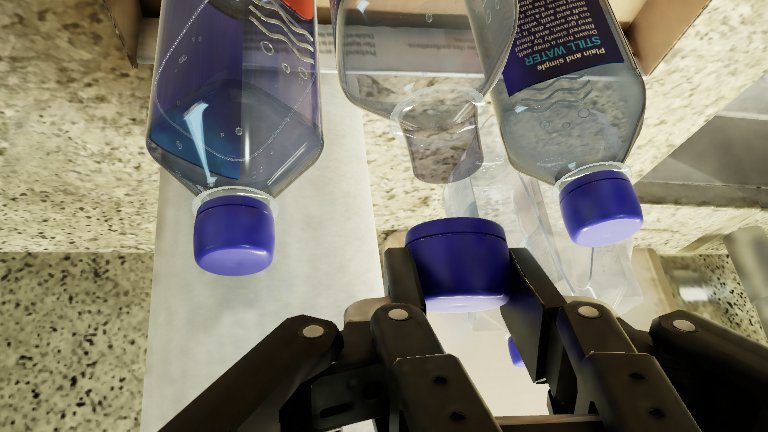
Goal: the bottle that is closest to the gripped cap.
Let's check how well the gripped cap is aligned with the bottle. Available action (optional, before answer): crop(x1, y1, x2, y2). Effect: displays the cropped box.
crop(330, 90, 600, 360)
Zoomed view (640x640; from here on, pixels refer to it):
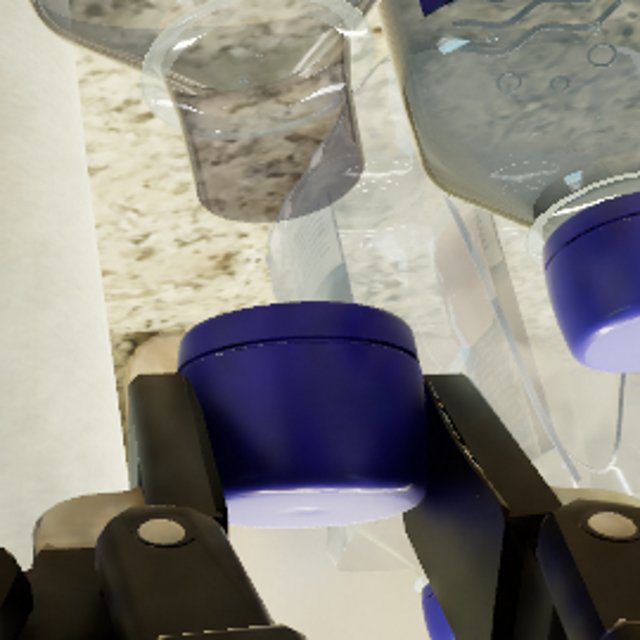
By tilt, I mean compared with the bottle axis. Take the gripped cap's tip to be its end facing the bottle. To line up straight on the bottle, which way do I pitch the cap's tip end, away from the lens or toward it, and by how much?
Away from the lens, 8°
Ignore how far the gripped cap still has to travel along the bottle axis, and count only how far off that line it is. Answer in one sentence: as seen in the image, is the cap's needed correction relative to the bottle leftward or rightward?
Its needed correction is rightward.
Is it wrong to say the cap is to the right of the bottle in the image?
Yes
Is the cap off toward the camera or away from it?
toward
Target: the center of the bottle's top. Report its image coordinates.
(280,178)
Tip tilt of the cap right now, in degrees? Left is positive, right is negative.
-7°
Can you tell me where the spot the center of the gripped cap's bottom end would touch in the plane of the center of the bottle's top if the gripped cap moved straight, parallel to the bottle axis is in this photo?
(261,172)
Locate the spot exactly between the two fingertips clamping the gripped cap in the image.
(293,442)
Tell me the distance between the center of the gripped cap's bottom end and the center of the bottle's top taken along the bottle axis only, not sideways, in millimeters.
25 mm
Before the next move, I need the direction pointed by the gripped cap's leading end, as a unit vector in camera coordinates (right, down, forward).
[-0.02, -0.95, 0.32]
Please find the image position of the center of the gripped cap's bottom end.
(294,336)
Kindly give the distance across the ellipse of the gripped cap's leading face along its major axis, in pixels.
235 px
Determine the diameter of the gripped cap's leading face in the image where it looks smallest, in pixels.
68 px
